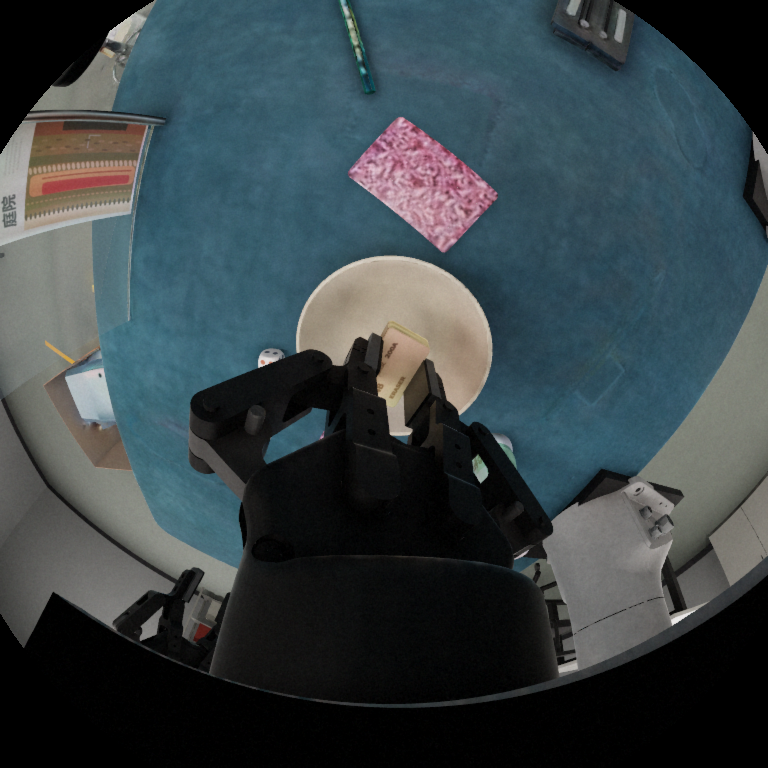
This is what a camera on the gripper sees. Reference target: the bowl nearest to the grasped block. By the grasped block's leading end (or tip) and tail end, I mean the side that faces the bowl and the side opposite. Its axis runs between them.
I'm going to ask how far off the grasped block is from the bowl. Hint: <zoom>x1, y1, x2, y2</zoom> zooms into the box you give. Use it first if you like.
<zoom>260, 170, 580, 490</zoom>
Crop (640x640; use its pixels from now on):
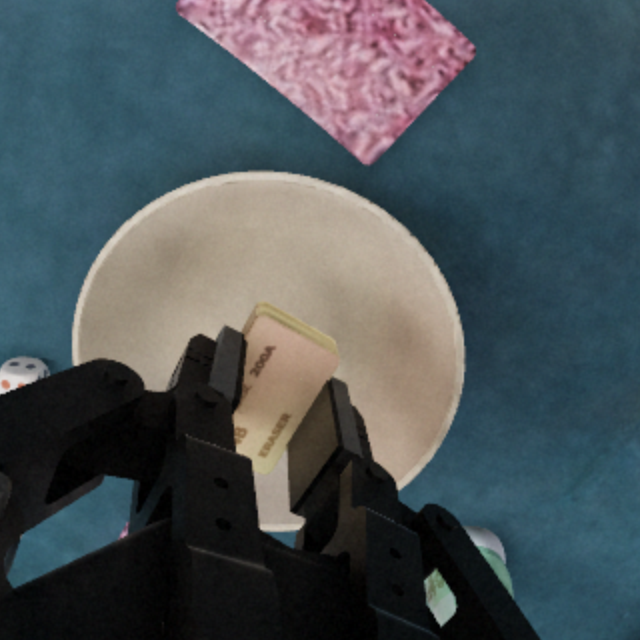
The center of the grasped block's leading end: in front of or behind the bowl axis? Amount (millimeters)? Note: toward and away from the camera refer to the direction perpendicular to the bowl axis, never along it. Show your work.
Leading end at (263,380), bowl at (262,376)
Gap along the axis ≈ 2.4 mm
Pushed straight in, it lands at (264,377)
Its miss has a component of 0.7 px away from the viewer
Scale that way ≈ 3.12 px/mm
Offset = 0.7 / 3.12 = 0.2 mm
Answer: behind, 0.2 mm
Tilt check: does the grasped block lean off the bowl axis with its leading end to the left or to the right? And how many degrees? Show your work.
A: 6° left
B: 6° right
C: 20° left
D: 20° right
Leading end at (263,380)
10 mm back along its center line: (264,396)
If it were straight, that would be at (260,397)
The difference has a component of 3.7 px to the right
At about 3.72 px/mm, that's 3.7 / 3.72 = 1.0 mm
Its tail end leans asin(1.0 / 10) = 6° that way, so its leading end points to the left
Answer: A
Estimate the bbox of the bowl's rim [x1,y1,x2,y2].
[78, 182, 456, 525]
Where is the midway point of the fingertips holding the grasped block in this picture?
(268,393)
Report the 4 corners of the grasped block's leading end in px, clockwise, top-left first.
(259,297), (340,338), (267,455), (192,421)
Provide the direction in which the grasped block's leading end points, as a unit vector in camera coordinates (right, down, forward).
[0.01, -0.49, 0.87]
